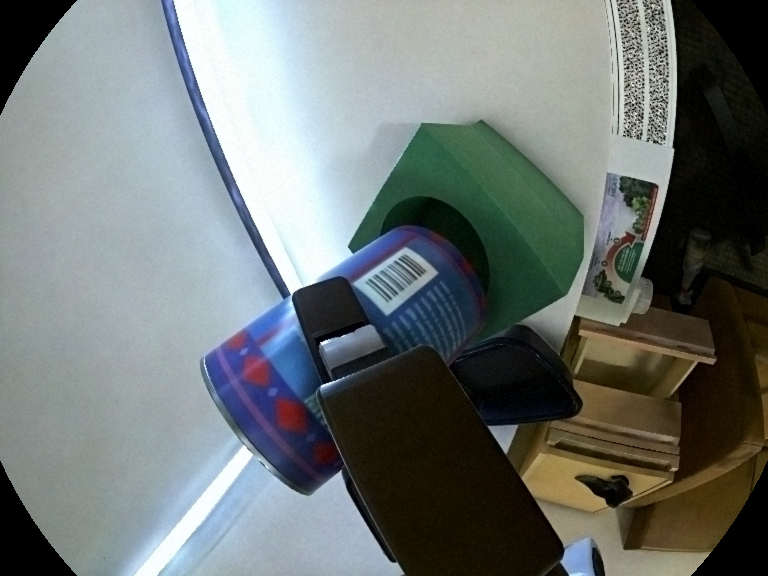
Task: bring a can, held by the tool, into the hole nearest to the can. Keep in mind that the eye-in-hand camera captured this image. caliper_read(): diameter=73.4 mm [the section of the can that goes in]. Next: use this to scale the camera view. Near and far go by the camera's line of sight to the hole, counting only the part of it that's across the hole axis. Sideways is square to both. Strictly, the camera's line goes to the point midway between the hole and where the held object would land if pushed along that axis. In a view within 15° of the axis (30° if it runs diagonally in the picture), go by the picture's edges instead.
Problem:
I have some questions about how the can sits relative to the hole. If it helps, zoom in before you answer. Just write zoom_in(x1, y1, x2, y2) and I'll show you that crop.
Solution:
zoom_in(220, 110, 640, 530)
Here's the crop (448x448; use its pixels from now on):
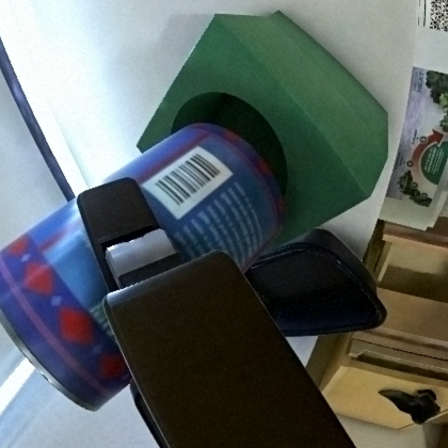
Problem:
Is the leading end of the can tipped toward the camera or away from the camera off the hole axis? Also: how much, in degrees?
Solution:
toward, 9 degrees
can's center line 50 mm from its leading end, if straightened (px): (152, 234)
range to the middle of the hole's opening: 16.5 cm
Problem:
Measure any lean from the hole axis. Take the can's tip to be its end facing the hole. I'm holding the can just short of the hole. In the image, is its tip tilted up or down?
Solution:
Up
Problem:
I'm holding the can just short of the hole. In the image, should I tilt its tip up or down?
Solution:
Down
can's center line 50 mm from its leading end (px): (152, 247)
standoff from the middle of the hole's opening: 8.0 mm
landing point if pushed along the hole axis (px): (233, 181)
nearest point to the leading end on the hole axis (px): (212, 169)
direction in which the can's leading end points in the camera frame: [0.71, -0.53, 0.46]
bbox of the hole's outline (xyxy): [170, 91, 287, 227]
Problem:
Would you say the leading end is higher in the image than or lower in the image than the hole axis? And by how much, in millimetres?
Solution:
lower, 11.2 mm
